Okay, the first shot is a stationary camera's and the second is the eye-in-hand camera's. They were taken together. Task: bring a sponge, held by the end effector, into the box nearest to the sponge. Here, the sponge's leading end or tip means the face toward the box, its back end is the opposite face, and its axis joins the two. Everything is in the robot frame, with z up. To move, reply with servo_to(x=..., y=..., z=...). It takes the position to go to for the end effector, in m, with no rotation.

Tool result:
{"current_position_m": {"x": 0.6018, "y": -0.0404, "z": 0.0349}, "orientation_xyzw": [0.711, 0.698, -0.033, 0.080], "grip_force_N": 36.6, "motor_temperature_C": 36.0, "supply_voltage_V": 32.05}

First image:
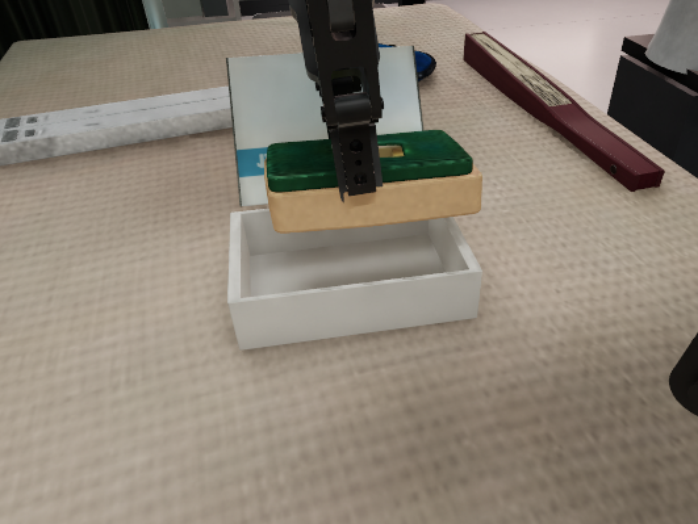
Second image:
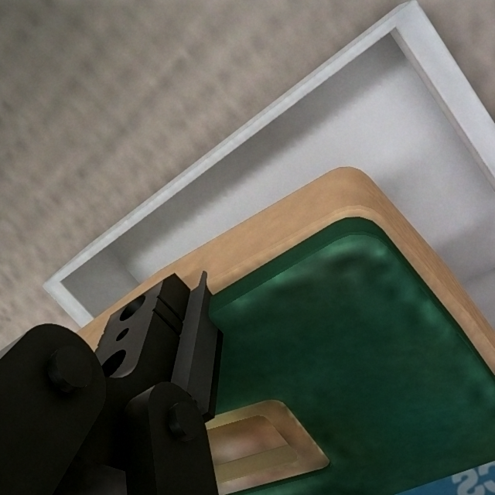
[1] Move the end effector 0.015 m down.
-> servo_to(x=0.6018, y=-0.0404, z=0.0199)
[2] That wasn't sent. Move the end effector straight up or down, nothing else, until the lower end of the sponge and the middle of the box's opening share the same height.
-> servo_to(x=0.6018, y=-0.0404, z=0.0138)
